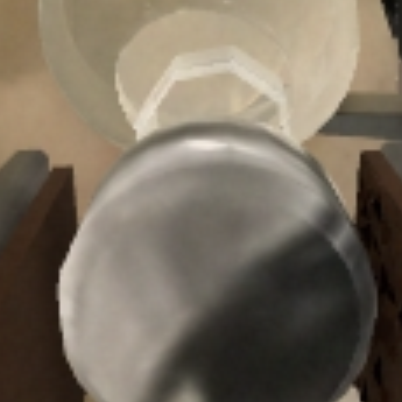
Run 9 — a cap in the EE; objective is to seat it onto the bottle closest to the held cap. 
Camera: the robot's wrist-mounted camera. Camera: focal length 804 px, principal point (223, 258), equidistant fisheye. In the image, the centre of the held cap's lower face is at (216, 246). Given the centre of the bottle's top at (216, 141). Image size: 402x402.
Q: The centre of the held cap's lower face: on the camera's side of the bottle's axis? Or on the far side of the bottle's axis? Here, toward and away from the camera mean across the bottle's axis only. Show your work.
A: Leading end at (216, 246), bottle at (216, 141)
Gap along the axis ≈ 32.7 mm
Pushed straight on, it lands at (219, 163)
Its miss has a component of 21.7 px away from the camera
Scale that way ≈ 6.42 px/mm
Offset = 21.7 / 6.42 = 3.4 mm
=> far side

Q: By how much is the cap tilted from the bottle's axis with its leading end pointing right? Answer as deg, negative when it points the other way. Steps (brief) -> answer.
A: Leading end at (216, 246)
20 mm back along its center line: (217, 331)
If it were straight, that would be at (213, 331)
The difference has a component of 3.5 px right
At about 11.15 px/mm, that's 3.5 / 11.15 = 0.3 mm
Its tail end leans asin(0.3 / 20) = 1° that way, so its leading end points left
=> -1
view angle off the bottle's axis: 15°
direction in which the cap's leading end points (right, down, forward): [-0.01, -0.40, 0.92]
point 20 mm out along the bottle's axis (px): (214, 182)
